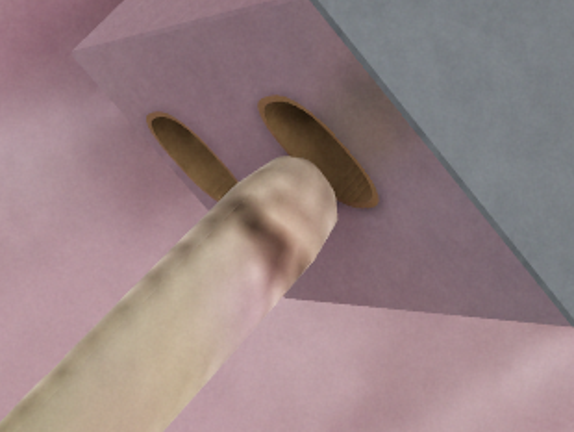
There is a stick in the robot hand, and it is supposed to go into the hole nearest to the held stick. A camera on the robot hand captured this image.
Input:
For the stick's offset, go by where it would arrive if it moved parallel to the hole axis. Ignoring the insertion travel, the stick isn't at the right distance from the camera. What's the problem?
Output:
It's too far from the camera.
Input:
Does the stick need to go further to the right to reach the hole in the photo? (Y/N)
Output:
N
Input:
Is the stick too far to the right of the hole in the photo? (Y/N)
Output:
Y
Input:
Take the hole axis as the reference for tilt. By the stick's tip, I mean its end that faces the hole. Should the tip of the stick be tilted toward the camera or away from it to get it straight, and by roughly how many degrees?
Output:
Toward the camera, 14.5°
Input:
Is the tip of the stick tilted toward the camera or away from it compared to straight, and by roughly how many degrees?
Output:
Away from the camera, 14.5°
